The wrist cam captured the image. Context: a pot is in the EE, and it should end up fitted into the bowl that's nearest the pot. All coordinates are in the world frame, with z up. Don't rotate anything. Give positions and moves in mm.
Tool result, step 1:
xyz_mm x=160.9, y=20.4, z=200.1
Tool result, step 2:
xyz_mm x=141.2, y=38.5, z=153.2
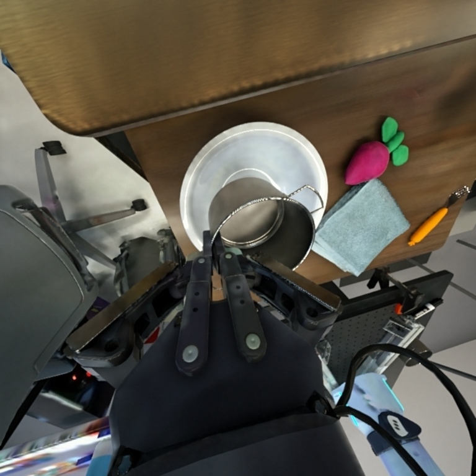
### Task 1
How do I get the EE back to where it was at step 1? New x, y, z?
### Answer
x=160.9, y=20.4, z=200.1
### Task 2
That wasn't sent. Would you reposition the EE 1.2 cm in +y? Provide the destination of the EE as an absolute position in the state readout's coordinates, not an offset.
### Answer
x=141.2, y=50.5, z=153.2
